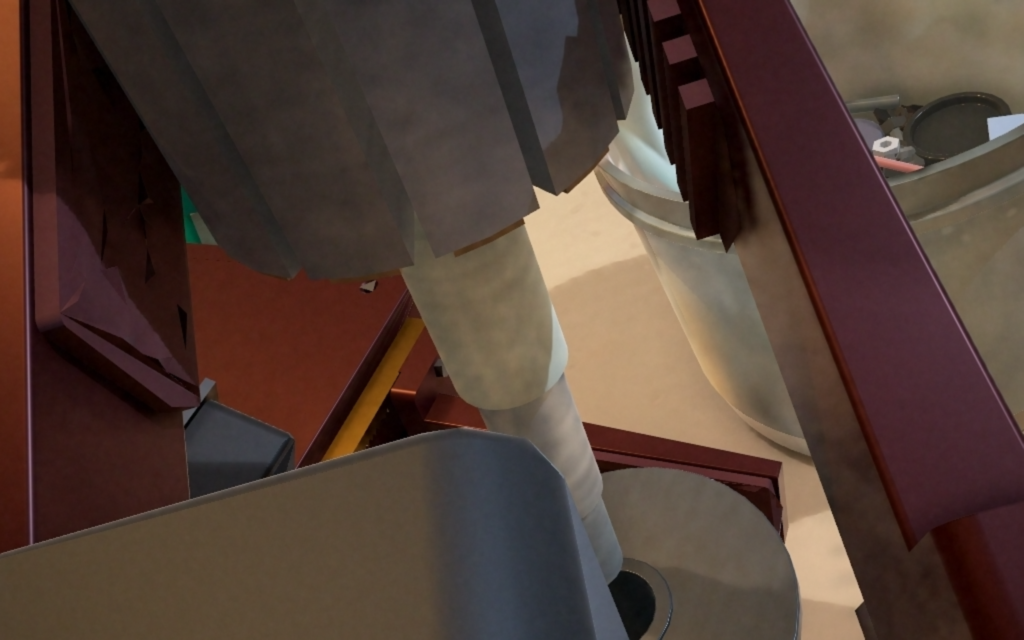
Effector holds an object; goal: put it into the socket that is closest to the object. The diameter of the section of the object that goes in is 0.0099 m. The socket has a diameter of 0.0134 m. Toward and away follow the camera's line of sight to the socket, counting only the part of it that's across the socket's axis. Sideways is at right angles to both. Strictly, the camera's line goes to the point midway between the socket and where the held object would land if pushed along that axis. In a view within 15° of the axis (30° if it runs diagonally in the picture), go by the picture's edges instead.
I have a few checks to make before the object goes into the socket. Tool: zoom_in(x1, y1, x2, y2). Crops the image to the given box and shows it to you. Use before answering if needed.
zoom_in(440, 420, 660, 640)
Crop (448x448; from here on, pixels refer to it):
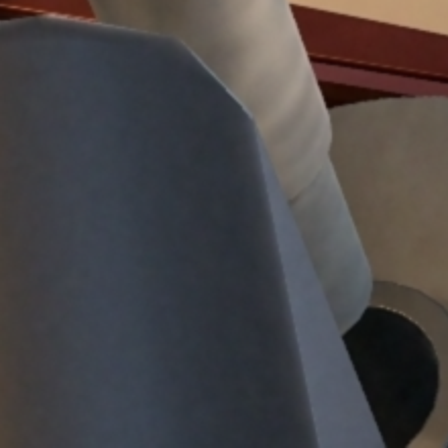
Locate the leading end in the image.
[310, 297]
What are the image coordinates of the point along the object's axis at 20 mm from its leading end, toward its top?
[244, 135]
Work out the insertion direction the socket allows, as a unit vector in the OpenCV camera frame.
[0.38, 0.71, 0.59]
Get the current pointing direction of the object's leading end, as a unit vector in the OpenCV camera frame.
[0.28, 0.72, 0.64]
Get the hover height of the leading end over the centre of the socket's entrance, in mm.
3
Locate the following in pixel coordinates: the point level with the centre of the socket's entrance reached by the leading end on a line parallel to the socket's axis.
[321, 315]
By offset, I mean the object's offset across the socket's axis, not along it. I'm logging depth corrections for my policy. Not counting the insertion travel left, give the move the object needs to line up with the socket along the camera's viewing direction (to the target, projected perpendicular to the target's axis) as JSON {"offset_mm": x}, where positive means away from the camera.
{"offset_mm": -7}
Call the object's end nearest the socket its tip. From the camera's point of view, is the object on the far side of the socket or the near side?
The far side
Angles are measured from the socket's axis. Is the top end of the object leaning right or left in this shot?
Right.
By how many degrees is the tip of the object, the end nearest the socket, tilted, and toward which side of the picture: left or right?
5° to the left
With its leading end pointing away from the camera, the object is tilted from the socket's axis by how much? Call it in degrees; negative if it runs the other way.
4
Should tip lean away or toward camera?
toward
